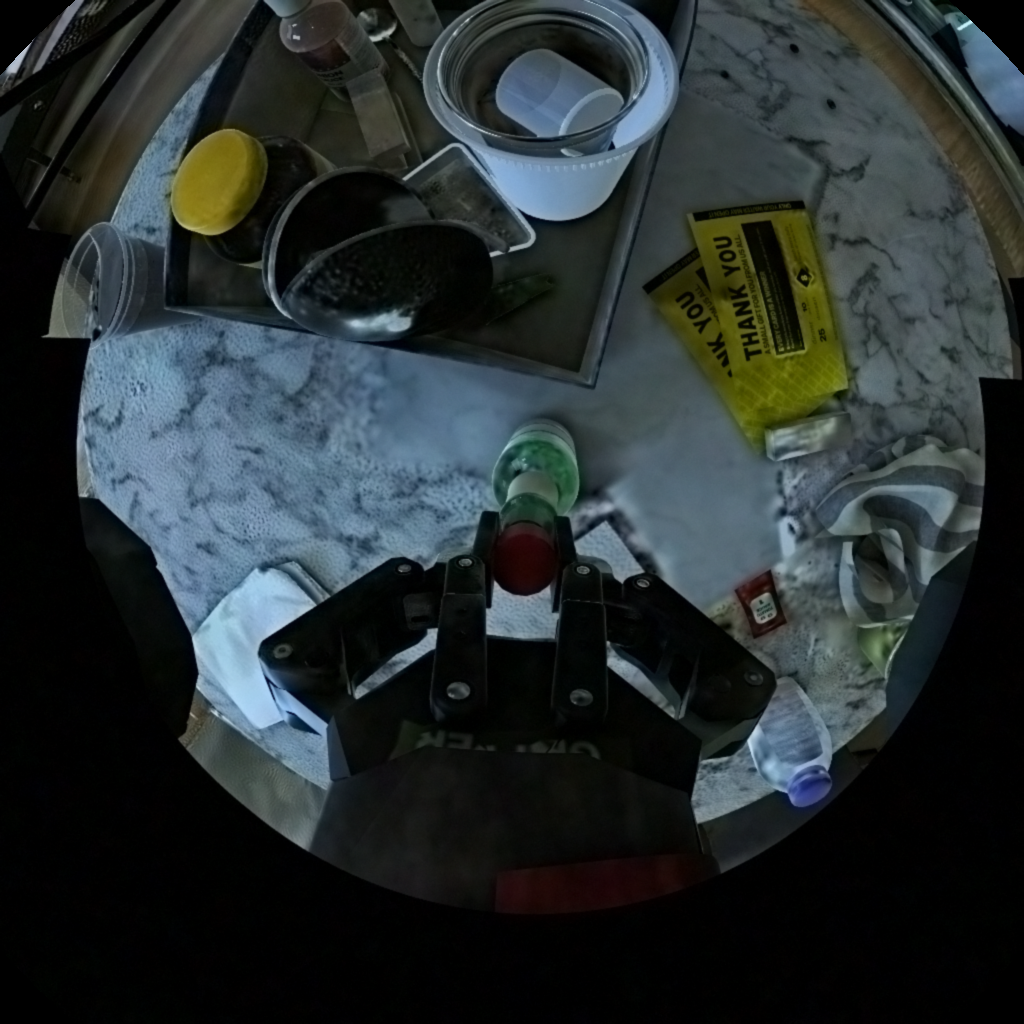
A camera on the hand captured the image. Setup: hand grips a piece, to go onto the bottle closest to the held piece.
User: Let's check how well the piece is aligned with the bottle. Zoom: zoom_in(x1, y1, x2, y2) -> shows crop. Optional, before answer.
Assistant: zoom_in(470, 500, 580, 610)
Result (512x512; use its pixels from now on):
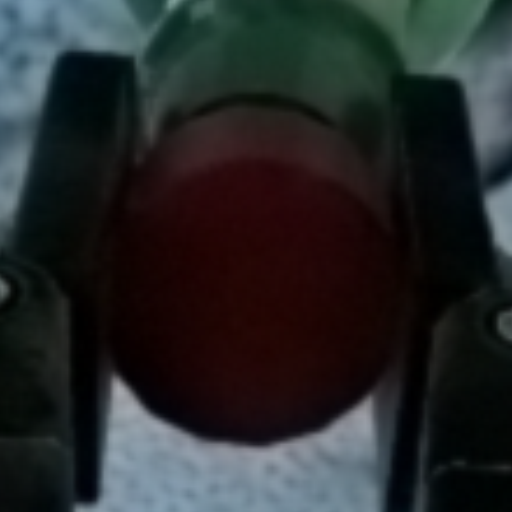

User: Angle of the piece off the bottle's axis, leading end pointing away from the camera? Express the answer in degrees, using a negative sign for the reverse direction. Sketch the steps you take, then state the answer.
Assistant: If it were straight, the piece would be seen about 24° from end-on
It's seen about 20° from end-on
Its back end leans 24 - 20 = 4° closer to the camera, so its leading end points farther from the camera
Answer: 4

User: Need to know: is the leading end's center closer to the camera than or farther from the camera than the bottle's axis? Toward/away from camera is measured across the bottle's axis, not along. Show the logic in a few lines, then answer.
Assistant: Leading end at [252, 240], bottle at [257, 193]
Gap along the axis ≈ 1.6 mm
Pushed straight on, it lands at [254, 232]
Its miss has a component of 39.2 px farther from the camera
Scale that way ≈ 11.19 px/mm
Offset = 39.2 / 11.19 = 3.5 mm
Answer: Farther

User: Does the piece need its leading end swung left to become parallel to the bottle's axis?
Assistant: No
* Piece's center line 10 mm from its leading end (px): [251, 284]
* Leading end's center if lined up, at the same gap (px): [256, 200]
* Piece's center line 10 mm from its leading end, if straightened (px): [242, 292]
